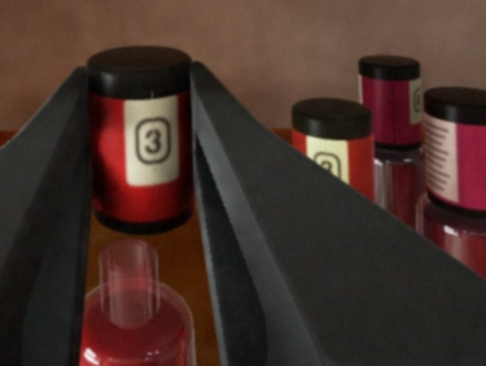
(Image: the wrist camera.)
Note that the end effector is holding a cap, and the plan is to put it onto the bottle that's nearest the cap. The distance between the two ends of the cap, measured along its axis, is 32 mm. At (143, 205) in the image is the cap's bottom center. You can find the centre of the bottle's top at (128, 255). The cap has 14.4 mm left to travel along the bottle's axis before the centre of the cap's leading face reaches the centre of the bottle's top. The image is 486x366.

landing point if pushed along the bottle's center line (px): (146, 272)

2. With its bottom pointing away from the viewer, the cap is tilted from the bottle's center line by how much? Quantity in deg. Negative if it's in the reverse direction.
2.8

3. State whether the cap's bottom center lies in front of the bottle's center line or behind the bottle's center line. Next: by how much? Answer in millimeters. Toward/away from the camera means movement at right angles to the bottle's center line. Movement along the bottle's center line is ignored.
in front, 6.8 mm

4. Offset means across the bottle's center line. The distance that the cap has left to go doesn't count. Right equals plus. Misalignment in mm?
3.9 mm

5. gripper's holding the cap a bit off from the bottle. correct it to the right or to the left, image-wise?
to the left
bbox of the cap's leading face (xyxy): [92, 180, 195, 235]
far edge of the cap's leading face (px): (142, 180)

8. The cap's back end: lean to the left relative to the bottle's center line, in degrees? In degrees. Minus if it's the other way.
-0.4
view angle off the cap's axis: 61.3 degrees
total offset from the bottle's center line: 7.9 mm
